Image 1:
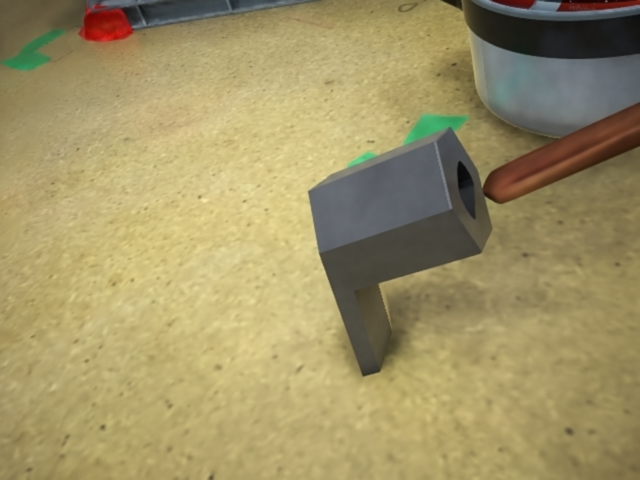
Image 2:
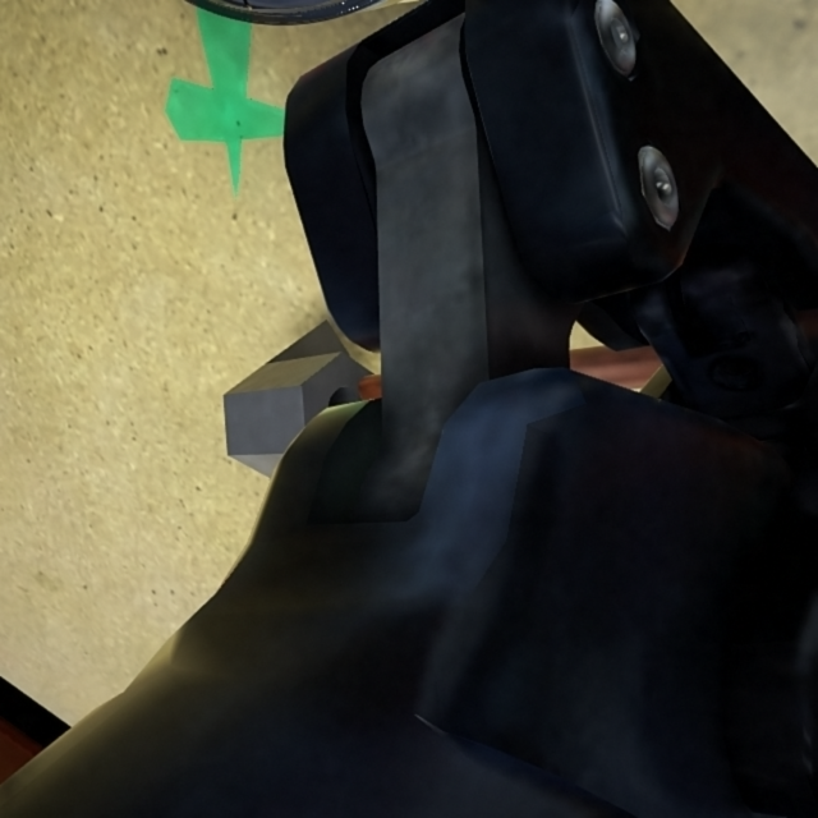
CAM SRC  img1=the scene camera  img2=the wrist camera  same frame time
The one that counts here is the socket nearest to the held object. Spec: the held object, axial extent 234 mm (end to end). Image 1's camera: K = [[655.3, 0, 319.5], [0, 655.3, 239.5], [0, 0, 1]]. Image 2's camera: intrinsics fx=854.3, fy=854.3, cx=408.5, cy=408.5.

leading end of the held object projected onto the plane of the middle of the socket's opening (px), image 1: (475, 195)
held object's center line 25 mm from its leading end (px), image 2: (417, 390)
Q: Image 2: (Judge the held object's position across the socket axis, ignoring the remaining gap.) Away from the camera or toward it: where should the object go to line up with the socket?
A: Toward it
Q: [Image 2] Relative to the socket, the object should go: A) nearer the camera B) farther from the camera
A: A
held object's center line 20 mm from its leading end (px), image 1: (552, 162)
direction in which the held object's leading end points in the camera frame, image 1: [-0.78, 0.37, 0.50]
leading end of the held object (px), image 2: (363, 395)
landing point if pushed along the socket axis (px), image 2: (357, 396)
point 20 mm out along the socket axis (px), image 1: (537, 163)
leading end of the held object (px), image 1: (484, 192)
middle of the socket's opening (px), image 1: (466, 187)
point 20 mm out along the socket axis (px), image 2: (395, 412)
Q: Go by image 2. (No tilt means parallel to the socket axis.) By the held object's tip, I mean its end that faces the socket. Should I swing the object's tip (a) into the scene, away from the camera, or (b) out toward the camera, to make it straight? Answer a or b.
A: b
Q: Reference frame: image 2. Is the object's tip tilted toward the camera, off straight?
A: No.
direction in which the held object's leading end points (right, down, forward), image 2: [-0.62, 0.05, 0.78]
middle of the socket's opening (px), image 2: (348, 416)
